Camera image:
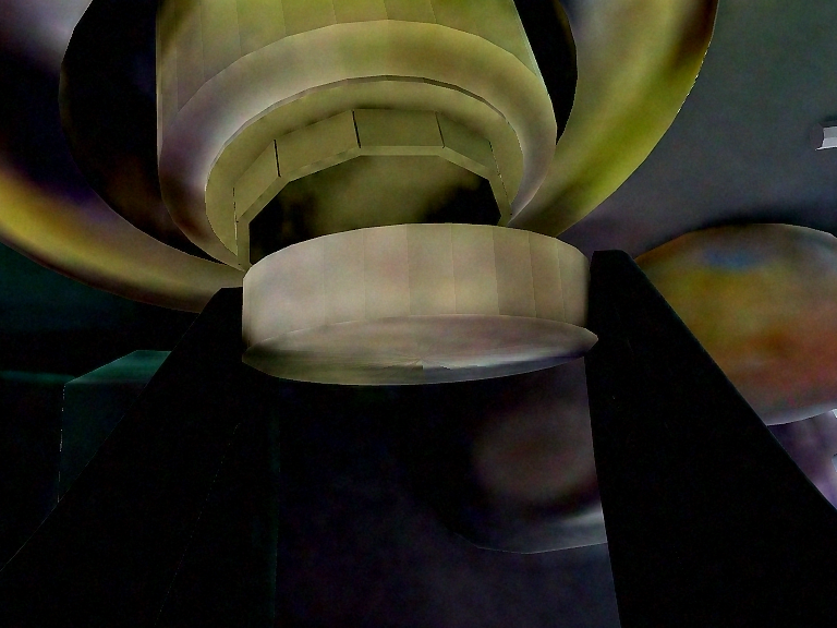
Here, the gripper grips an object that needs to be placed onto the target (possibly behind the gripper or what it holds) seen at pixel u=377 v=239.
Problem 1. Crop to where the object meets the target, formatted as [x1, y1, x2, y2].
[160, 20, 680, 540]
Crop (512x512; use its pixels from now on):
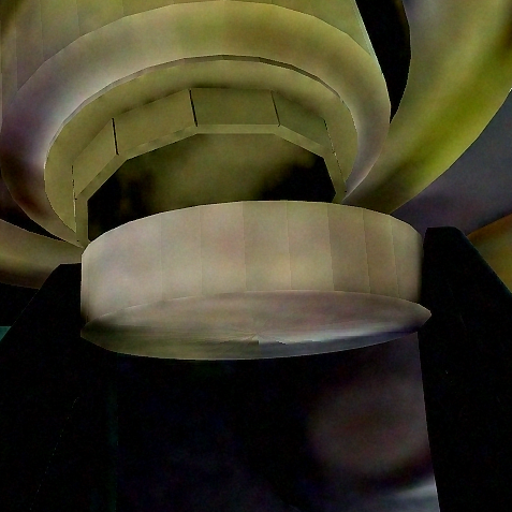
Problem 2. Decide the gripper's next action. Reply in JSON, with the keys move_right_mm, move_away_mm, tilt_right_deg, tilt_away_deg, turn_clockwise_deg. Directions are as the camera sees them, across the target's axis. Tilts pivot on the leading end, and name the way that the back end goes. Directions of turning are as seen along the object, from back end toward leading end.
{"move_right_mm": -3.5, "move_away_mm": -0.2, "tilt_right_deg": 9, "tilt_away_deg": -11, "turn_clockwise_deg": 0}
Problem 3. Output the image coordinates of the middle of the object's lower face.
x=253, y=265
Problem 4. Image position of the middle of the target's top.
x=213, y=216
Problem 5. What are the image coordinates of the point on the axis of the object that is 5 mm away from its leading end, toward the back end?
x=255, y=305
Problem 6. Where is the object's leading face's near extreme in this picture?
x=238, y=201
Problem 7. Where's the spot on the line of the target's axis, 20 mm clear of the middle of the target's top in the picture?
x=242, y=364
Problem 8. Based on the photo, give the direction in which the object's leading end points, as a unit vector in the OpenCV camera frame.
[-0.05, -0.97, 0.25]
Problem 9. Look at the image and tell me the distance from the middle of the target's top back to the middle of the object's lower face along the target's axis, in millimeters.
7.9 mm
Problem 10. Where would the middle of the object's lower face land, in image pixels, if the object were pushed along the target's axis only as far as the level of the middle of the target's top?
x=241, y=211
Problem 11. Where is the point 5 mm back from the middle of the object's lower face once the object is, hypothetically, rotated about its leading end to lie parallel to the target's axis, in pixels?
x=261, y=302
